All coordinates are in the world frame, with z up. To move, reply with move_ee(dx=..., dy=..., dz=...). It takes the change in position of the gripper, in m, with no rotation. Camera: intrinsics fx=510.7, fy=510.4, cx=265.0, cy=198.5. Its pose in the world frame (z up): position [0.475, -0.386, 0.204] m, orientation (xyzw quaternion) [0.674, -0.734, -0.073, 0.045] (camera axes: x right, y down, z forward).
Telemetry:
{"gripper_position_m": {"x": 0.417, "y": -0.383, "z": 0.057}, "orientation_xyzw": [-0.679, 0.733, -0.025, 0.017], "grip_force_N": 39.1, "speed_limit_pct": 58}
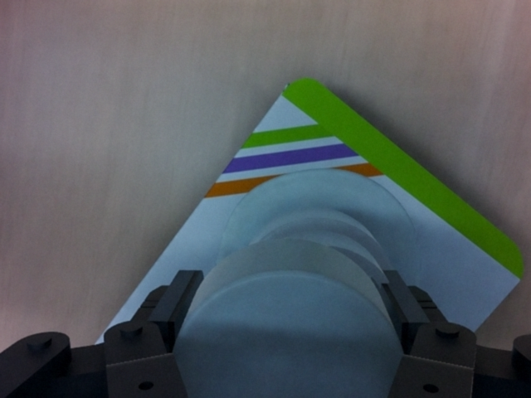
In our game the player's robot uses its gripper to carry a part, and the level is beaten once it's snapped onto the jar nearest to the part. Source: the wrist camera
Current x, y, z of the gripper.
{"x": 0.417, "y": -0.383, "z": 0.057}

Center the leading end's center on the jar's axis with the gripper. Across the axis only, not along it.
move_ee(dx=-0.001, dy=-0.010, dz=0.000)

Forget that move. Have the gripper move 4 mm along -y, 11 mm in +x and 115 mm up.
move_ee(dx=0.011, dy=-0.004, dz=0.115)

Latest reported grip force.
39.1 N
